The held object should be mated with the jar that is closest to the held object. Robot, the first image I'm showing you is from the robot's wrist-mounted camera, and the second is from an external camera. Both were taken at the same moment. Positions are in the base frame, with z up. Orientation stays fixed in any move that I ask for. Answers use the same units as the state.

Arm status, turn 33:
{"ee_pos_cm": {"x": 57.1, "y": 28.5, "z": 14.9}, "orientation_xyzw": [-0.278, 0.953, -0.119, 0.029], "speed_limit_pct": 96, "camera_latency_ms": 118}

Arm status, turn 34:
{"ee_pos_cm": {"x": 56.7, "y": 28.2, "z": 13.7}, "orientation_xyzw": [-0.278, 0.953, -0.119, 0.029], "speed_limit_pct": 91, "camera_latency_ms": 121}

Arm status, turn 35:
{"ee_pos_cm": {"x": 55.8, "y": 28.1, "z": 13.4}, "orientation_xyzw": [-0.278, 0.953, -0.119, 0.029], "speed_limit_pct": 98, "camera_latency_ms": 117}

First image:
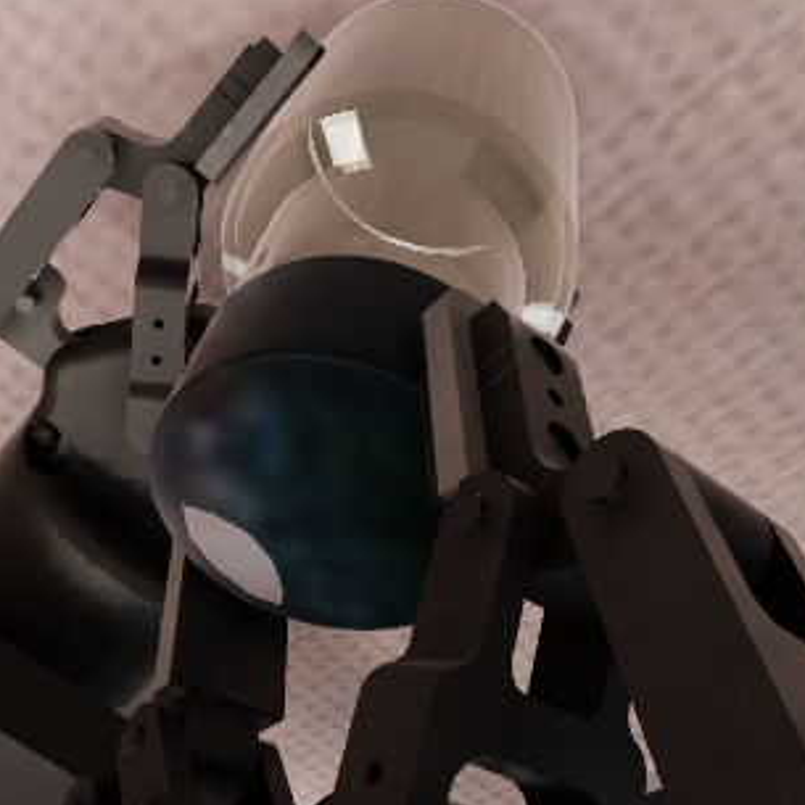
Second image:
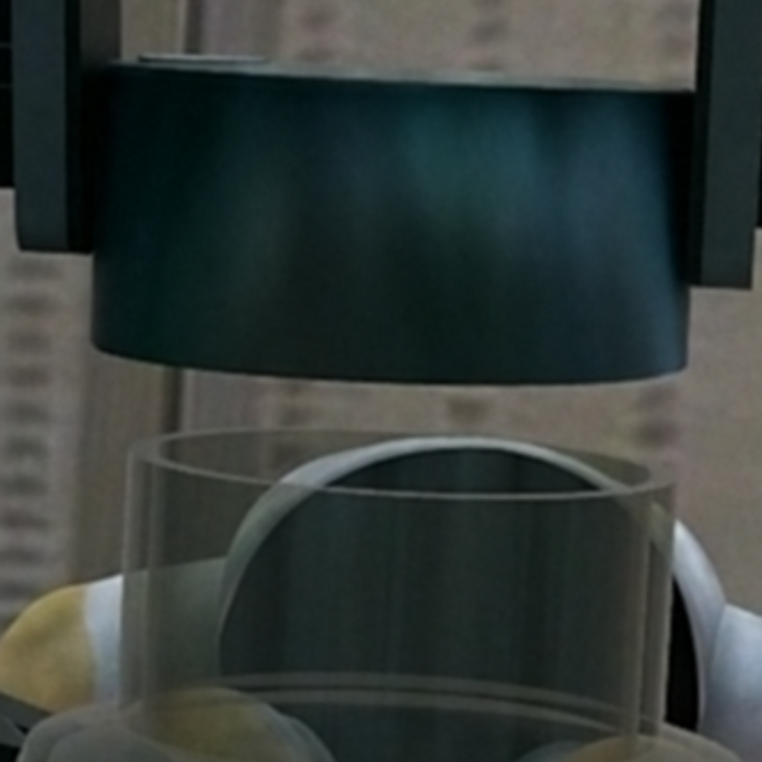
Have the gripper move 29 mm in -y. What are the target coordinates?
{"x": 55.8, "y": 25.2, "z": 13.4}

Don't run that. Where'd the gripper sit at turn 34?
{"x": 56.7, "y": 28.2, "z": 13.7}
